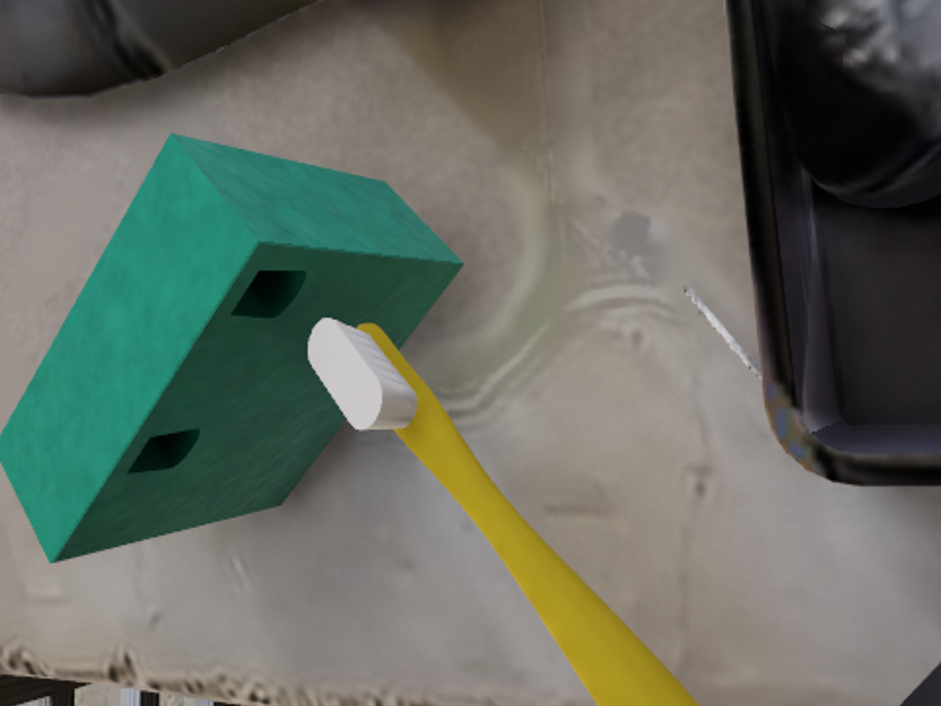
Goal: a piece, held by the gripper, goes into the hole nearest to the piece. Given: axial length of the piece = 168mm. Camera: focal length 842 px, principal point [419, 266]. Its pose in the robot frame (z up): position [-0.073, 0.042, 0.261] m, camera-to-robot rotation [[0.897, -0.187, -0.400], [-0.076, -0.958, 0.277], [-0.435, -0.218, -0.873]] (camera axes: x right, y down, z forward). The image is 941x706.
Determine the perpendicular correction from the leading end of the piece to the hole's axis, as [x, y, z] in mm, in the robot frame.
[-4.3, -3.2, 2.6]
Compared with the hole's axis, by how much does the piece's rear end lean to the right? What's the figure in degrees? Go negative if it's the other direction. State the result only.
-2
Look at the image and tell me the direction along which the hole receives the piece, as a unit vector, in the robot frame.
[-0.60, 0.80, 0.00]
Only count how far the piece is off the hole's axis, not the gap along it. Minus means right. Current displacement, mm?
-5.9 mm
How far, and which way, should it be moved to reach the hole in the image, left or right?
5.9 mm left
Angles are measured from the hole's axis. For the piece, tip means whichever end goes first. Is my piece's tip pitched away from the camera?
Yes.
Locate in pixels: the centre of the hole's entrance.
[271, 294]
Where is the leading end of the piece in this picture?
[337, 332]
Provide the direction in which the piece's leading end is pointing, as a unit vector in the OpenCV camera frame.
[-0.48, -0.50, 0.72]
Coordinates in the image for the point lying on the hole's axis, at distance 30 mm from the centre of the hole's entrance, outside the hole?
[348, 392]
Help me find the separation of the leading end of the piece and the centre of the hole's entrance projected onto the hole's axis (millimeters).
17.4
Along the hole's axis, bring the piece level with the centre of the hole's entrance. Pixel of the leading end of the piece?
[293, 278]
